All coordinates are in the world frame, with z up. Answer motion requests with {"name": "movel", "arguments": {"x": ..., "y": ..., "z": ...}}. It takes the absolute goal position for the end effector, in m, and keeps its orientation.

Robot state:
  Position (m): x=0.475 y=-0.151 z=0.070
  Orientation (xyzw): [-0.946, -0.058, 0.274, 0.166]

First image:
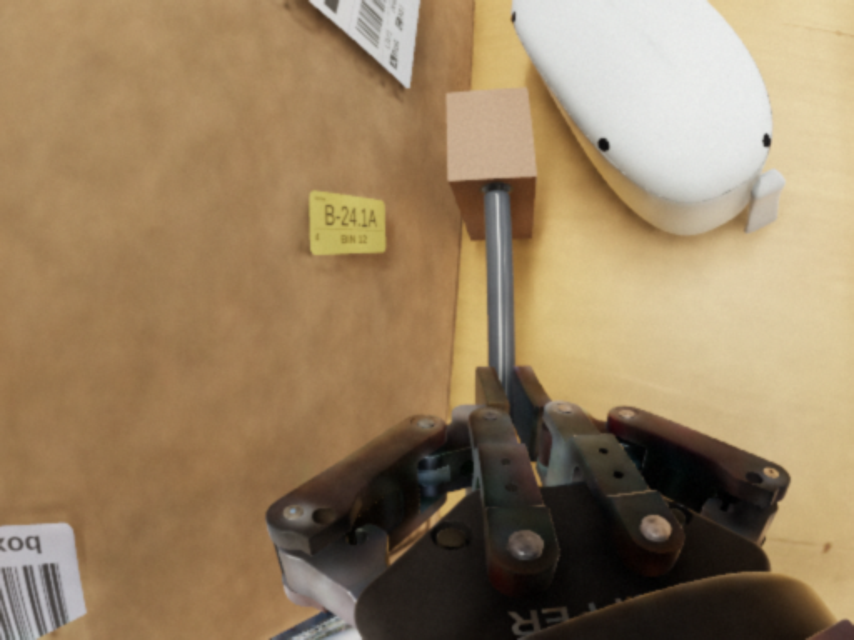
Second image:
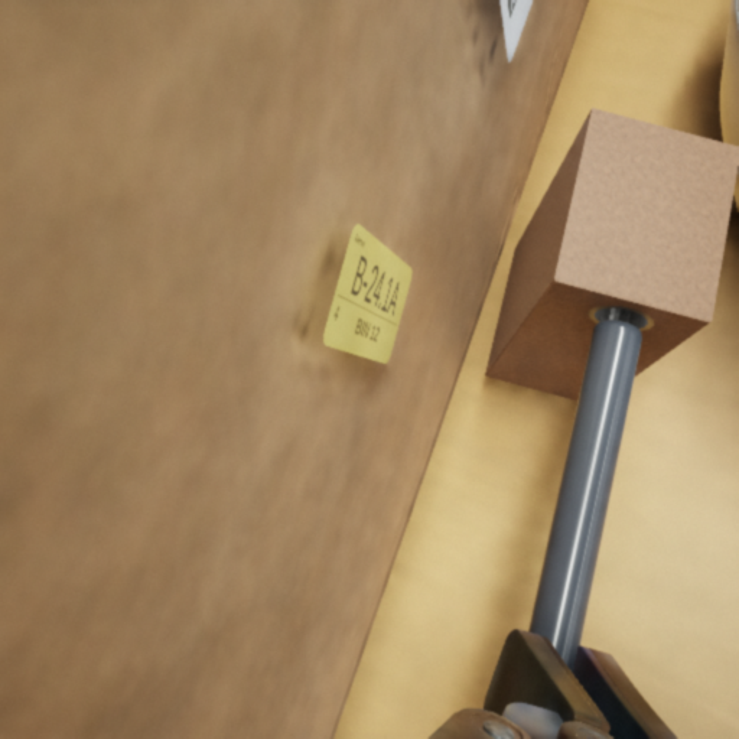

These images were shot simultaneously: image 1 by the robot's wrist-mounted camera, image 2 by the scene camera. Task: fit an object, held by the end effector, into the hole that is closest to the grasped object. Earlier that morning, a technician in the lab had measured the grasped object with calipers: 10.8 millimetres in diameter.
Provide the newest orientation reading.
[-0.946, -0.058, 0.274, 0.166]
